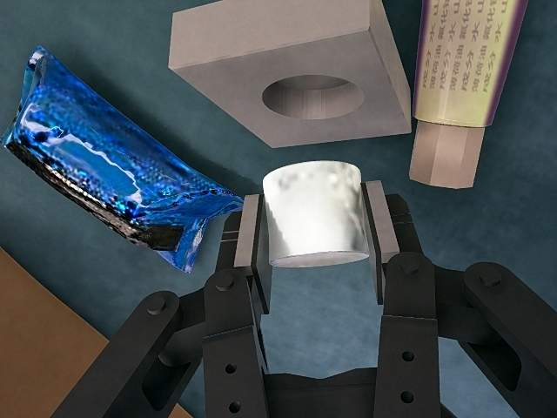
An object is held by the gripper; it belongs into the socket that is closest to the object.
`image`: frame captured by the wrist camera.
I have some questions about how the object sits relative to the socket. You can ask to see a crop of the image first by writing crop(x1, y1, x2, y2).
crop(200, 0, 530, 330)
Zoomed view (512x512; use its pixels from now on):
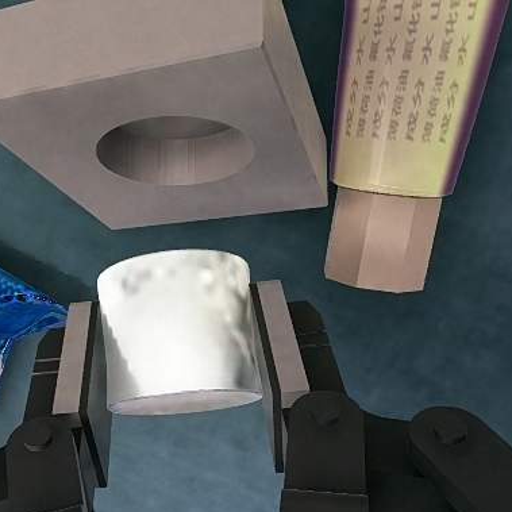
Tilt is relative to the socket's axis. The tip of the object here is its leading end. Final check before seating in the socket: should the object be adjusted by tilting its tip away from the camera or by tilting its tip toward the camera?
It should be adjusted by tilting its tip 2.3° toward the camera.
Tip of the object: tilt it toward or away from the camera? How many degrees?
Toward, 2.3°
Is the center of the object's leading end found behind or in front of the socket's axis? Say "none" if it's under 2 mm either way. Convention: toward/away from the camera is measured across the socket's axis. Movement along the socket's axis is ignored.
Behind
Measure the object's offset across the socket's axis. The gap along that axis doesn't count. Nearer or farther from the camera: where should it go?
nearer
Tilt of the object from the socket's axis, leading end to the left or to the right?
Left
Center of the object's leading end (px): (172, 274)
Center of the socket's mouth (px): (174, 154)
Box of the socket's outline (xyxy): [95, 116, 254, 185]
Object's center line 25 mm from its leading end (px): (182, 382)
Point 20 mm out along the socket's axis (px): (172, 238)
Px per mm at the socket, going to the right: 4.4
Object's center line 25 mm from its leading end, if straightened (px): (170, 383)
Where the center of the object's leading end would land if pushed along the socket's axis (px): (174, 165)
